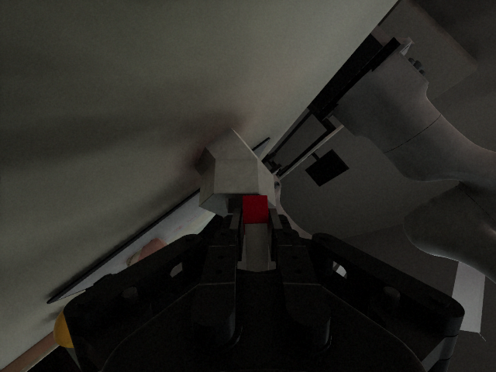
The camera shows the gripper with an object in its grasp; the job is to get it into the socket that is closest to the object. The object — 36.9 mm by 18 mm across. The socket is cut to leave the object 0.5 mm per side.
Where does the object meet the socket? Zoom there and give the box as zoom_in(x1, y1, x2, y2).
zoom_in(190, 140, 340, 290)
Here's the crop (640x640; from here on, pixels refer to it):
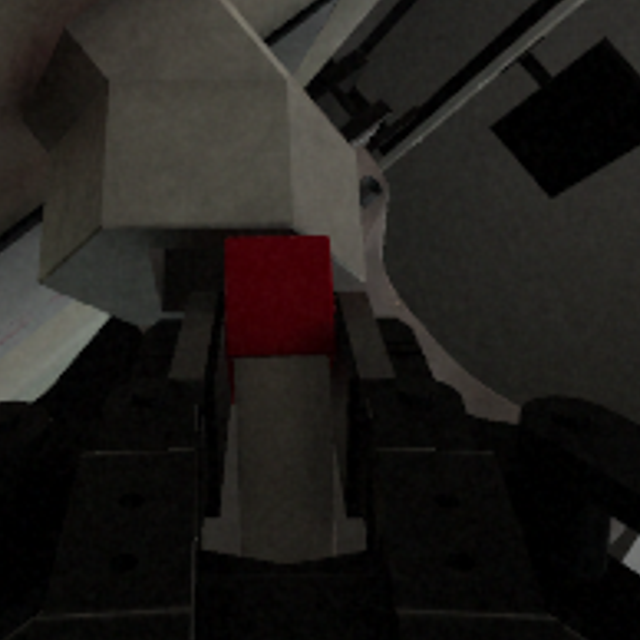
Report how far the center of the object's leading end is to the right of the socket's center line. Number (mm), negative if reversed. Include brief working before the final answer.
Leading end at (275, 273), socket at (202, 283)
Gap along the axis ≈ 2.9 mm
Pushed straight in, it lands at (274, 258)
Its miss has a component of 72.7 px right
Scale that way ≈ 5.08 px/mm
Offset = 72.7 / 5.08 = 14.3 mm
Answer: 14.3
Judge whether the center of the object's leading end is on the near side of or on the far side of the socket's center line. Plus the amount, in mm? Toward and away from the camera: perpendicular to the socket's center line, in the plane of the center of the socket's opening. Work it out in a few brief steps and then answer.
Leading end at (275, 273), socket at (202, 283)
Gap along the axis ≈ 2.9 mm
Pushed straight in, it lands at (274, 258)
Its miss has a component of 23.6 px to the near side
Scale that way ≈ 1.78 px/mm
Offset = 23.6 / 1.78 = 13.3 mm
Answer: near side, 13.3 mm
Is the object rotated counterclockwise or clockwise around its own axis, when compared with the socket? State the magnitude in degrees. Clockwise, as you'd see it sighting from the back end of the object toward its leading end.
counterclockwise, 1°
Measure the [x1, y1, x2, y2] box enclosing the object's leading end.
[224, 233, 329, 306]
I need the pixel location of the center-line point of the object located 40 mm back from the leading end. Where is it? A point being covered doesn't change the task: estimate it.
(283, 497)
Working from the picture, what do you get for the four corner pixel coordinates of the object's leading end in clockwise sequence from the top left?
(224, 236), (329, 233), (316, 304), (230, 306)
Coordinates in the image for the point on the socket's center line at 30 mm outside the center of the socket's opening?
(201, 434)
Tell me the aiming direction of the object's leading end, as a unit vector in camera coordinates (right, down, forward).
[-0.02, -0.90, 0.43]
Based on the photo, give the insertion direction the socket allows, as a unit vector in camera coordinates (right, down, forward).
[-0.02, -0.90, 0.43]
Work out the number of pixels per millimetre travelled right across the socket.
4.9
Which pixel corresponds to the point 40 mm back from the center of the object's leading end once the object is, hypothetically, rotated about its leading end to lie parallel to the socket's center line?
(281, 497)
